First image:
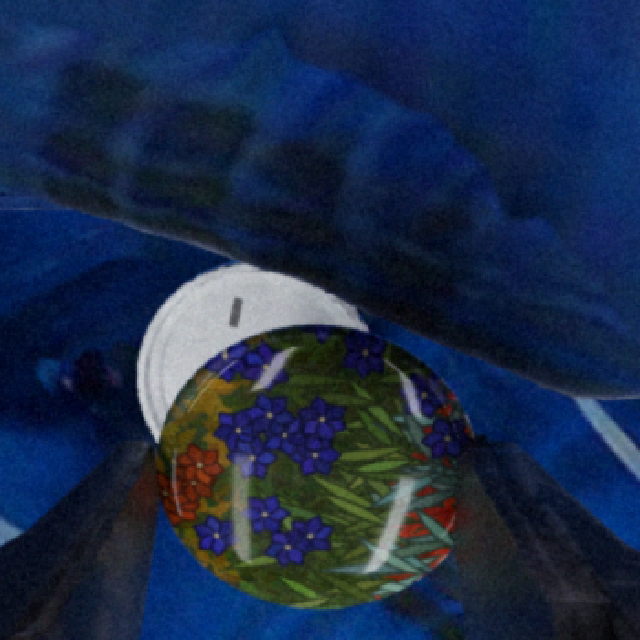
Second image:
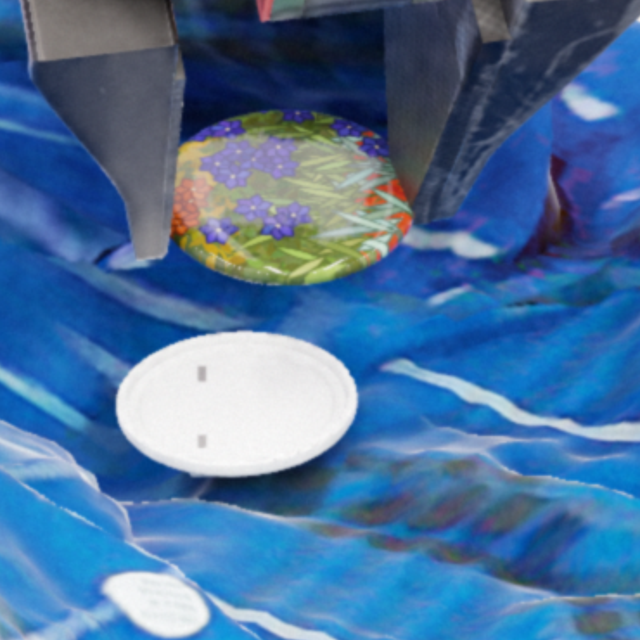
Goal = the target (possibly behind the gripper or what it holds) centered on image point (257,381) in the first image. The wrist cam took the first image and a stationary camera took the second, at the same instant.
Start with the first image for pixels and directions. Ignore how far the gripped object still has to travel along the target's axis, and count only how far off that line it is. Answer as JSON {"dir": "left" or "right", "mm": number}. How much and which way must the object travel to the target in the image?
{"dir": "left", "mm": 10.4}
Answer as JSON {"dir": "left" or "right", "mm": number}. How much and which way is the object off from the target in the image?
{"dir": "right", "mm": 10.4}
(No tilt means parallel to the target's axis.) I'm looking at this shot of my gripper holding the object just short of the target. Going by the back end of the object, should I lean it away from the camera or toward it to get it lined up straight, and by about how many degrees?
Toward the camera, 10.3°
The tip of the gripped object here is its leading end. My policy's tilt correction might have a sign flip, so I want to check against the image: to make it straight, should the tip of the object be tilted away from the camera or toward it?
The tip should be tilted away from the camera.
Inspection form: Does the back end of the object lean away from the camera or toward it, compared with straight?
The back end leans 10.3° away from the camera.
